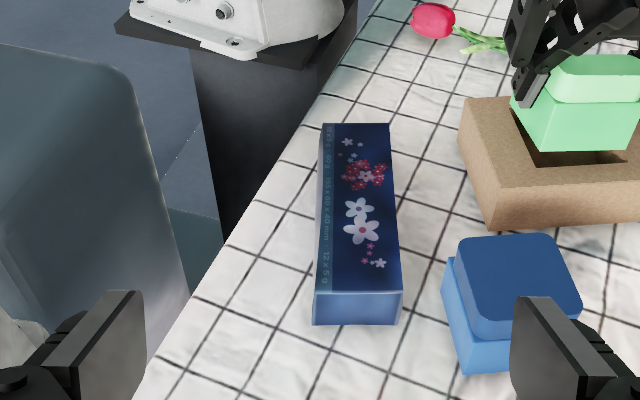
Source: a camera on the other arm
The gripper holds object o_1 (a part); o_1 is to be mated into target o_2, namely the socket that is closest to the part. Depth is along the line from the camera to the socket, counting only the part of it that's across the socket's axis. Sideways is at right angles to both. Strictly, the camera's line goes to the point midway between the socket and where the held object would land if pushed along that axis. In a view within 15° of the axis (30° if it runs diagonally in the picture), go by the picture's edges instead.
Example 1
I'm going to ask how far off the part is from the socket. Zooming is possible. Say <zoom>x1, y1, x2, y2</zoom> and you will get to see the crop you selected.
<zoom>420, 0, 640, 220</zoom>
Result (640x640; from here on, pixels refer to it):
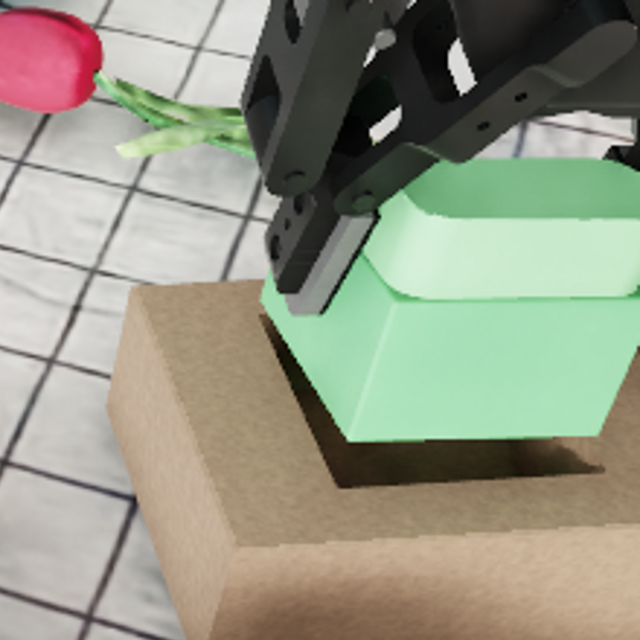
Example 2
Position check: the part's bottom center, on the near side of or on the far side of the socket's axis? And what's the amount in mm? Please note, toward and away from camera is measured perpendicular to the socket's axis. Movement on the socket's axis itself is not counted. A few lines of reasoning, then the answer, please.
Bottom at (421, 365), socket at (424, 389)
Gap along the axis ≈ 12.8 mm
Pushed straight in, it lands at (407, 404)
Its miss has a component of 18.7 px to the near side
Scale that way ≈ 2.49 px/mm
Offset = 18.7 / 2.49 = 7.5 mm
Answer: Near side, 7.5 mm
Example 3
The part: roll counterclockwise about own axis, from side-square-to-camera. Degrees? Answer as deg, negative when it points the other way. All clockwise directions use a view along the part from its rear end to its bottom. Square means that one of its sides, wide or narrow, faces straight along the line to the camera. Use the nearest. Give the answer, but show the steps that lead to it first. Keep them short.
Across its bottom, its midline runs from (300, 367) to (540, 363)
Square to the camera, that would run from (295, 330) to (552, 401)
So it's rolled about 32° counterclockwise
Answer: 32
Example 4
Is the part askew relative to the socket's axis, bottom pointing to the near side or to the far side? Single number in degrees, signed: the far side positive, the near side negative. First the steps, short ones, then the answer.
If it were straight, the part would be seen about 53° from end-on
It's seen about 60° from end-on
Its rear end leans 60 - 53 = 7° to the far side, so its bottom points to the near side
Answer: -7
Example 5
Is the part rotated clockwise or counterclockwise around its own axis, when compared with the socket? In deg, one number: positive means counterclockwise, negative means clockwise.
1
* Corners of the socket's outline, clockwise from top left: (257, 314), (502, 300), (607, 472), (337, 489)
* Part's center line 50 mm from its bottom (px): (487, 182)
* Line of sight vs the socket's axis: 52°
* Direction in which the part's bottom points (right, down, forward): [-0.05, 0.76, 0.65]
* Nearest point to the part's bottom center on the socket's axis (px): (439, 350)
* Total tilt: 7°
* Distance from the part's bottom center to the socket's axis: 8.0 mm
